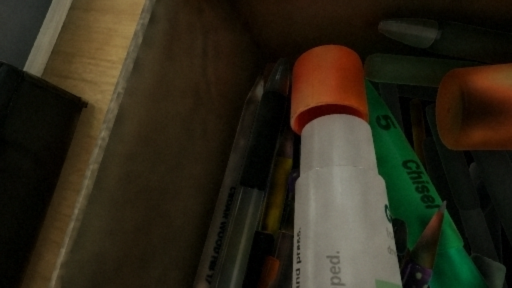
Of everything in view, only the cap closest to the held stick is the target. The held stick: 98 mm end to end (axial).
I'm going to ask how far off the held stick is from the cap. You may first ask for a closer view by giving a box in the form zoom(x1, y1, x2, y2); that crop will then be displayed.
zoom(220, 38, 470, 288)
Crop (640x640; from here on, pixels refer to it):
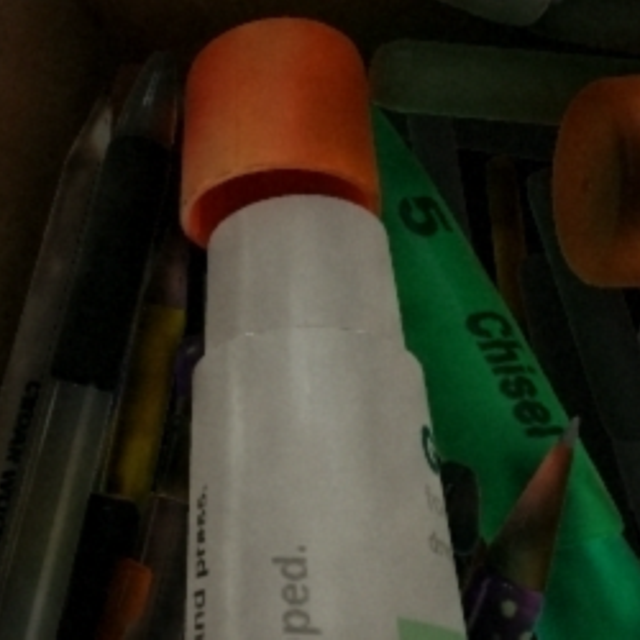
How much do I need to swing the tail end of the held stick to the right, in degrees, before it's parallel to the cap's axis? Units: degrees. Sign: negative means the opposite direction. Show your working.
Leading end at (295, 250)
30 mm back along its center line: (308, 467)
If it were straight, that would be at (305, 475)
The difference has a component of 3.1 px to the right
At about 9.11 px/mm, that's 3.1 / 9.11 = 0.3 mm
Its tail end leans asin(0.3 / 30) = 1° that way, so its leading end points to the left
=> -1
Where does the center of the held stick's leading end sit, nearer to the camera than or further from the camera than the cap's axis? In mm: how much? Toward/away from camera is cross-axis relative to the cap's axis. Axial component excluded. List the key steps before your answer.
Leading end at (295, 250), cap at (277, 220)
Gap along the axis ≈ 3.6 mm
Pushed straight in, it lands at (293, 228)
Its miss has a component of 8.7 px further from the camera
Scale that way ≈ 3.75 px/mm
Offset = 8.7 / 3.75 = 2.3 mm
=> further, 2.3 mm
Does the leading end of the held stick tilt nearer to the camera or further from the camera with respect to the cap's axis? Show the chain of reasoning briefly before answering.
If it were straight, the held stick would be seen about 61° from end-on
It's seen about 55° from end-on
Its tail end leans 61 - 55 = 6° nearer to the camera, so its leading end points further from the camera
=> further
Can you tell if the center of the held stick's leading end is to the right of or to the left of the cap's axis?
right
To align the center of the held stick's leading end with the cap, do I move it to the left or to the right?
left
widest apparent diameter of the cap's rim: 183 px
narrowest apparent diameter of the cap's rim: 91 px
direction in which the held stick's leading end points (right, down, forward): [0.10, -0.83, 0.55]
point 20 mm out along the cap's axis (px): (282, 359)
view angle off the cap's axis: 59 deg
